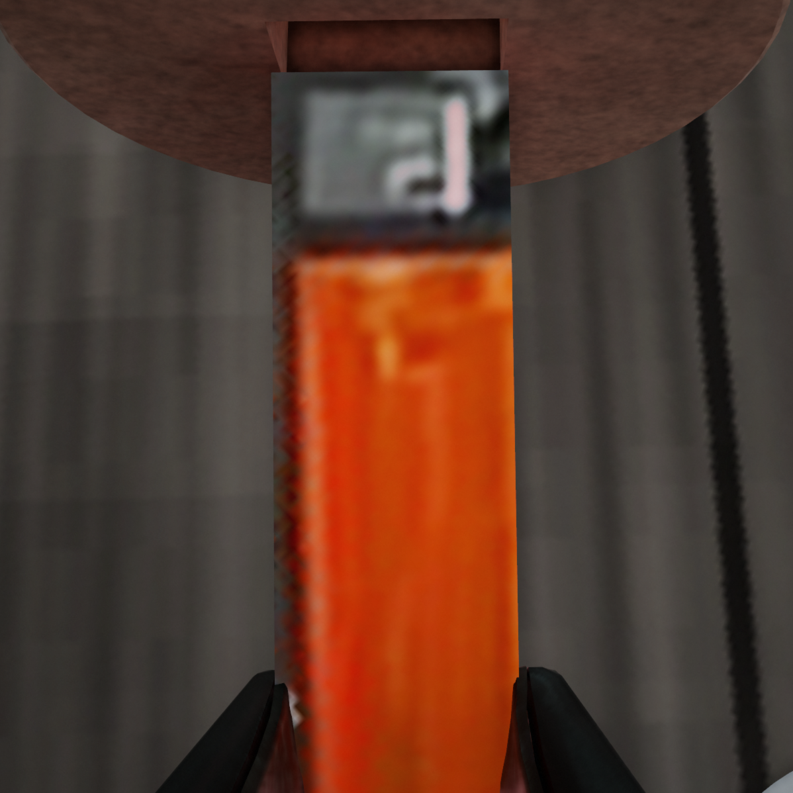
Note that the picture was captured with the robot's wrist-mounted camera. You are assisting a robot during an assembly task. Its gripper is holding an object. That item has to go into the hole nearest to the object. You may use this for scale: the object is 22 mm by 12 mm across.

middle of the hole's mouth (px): [389, 55]
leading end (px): [390, 92]
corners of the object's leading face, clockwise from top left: [271, 72], [508, 69], [496, 110], [286, 112]
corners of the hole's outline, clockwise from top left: [264, 21], [508, 18], [500, 85], [286, 88]
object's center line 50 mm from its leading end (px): [396, 603]
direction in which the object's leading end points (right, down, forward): [-0.01, -1.00, 0.05]
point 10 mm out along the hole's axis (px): [388, 149]
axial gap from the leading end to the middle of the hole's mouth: 4.1 mm
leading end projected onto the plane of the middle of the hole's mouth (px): [391, 55]
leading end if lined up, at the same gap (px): [389, 93]
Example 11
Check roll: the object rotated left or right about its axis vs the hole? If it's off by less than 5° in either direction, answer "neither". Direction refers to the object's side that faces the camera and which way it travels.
neither
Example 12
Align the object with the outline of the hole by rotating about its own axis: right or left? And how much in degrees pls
left, 2°
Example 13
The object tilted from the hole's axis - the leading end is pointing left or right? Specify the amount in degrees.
left, 1°
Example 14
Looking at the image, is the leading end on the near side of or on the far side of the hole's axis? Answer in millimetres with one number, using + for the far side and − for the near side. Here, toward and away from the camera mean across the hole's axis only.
-0.1
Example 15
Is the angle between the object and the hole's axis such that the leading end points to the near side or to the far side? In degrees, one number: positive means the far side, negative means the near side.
-9
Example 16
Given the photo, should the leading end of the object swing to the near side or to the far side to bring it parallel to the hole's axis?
far side
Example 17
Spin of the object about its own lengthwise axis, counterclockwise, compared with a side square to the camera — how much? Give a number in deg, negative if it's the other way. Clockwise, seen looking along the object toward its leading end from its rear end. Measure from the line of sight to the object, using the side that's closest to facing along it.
1
